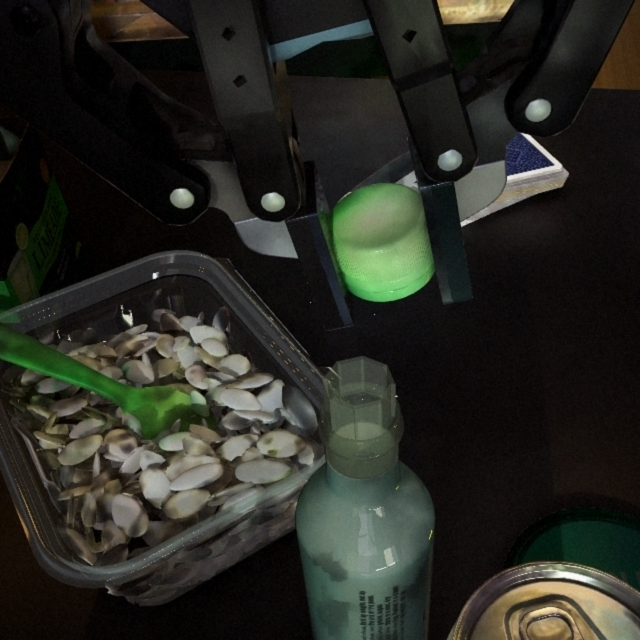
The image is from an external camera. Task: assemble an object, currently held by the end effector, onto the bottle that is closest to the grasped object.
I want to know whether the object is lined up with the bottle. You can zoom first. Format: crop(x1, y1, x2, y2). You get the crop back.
crop(200, 150, 540, 490)
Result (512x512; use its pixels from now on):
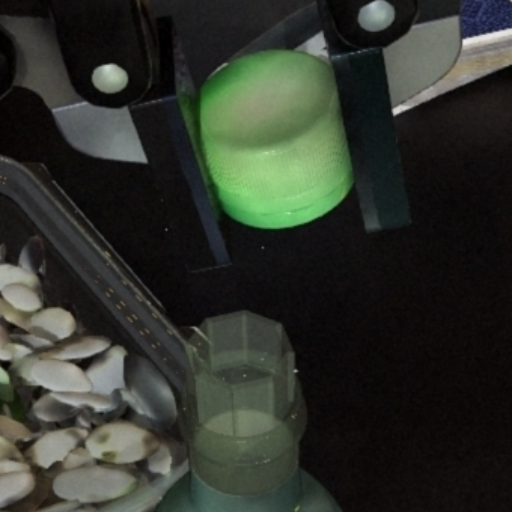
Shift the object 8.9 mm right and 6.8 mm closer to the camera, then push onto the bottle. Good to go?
No. That move goes the wrong way. Tilt the object's rear end 10 degrees right and 7 degrees farther from the camera, pivoting on its lower end. Shift the object 8.9 mm left and 6.8 mm closer to the camera. Then guide it straight on.
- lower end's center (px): (284, 174)
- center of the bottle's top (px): (239, 349)
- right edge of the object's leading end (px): (357, 162)
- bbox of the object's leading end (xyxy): [213, 123, 357, 229]
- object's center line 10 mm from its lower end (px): (273, 132)
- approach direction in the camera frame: [0.07, 0.74, 0.67]
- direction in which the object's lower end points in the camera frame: [0.25, 0.64, 0.73]
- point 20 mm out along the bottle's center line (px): (235, 272)
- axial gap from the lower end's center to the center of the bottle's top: 36.3 mm
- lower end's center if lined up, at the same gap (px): (232, 201)
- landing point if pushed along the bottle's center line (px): (285, 322)
